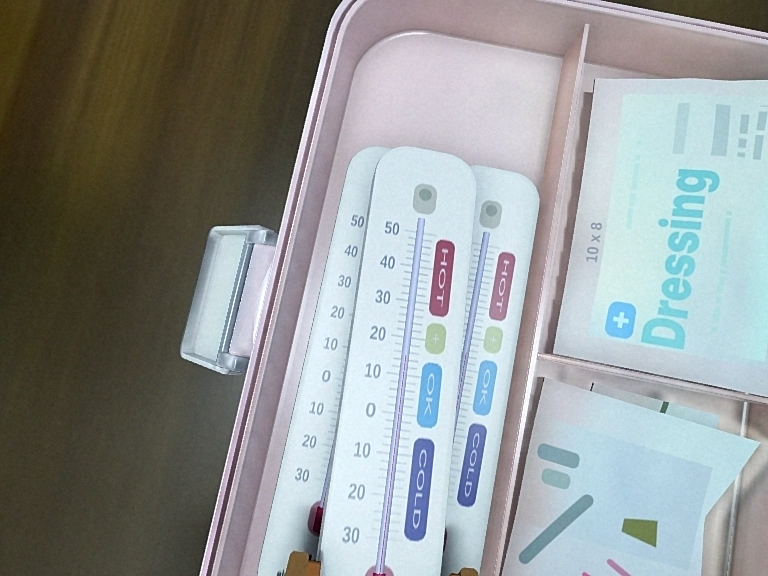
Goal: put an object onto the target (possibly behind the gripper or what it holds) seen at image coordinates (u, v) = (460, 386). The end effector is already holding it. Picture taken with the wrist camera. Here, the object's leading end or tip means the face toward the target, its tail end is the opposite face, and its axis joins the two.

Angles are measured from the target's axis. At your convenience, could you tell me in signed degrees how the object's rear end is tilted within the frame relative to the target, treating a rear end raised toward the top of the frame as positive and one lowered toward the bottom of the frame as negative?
+4.8°

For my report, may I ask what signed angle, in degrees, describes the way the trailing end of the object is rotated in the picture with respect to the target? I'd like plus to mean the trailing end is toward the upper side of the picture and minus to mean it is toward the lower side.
+4.8°

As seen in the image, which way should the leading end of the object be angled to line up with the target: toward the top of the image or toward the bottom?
top

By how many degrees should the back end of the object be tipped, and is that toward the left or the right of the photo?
7.2°, toward the left.

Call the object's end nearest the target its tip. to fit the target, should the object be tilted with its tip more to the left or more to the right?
right

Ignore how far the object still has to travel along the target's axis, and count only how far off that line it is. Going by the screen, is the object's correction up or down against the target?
The correction is up on the screen.

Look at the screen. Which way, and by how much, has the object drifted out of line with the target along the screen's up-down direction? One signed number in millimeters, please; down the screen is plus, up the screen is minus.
+1.5 mm

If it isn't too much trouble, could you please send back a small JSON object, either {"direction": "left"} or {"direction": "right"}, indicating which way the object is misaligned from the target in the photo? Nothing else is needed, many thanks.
{"direction": "left"}

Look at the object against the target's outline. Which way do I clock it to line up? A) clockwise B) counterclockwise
A

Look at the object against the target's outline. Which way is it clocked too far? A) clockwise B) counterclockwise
B

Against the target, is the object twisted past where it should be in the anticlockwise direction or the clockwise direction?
anticlockwise
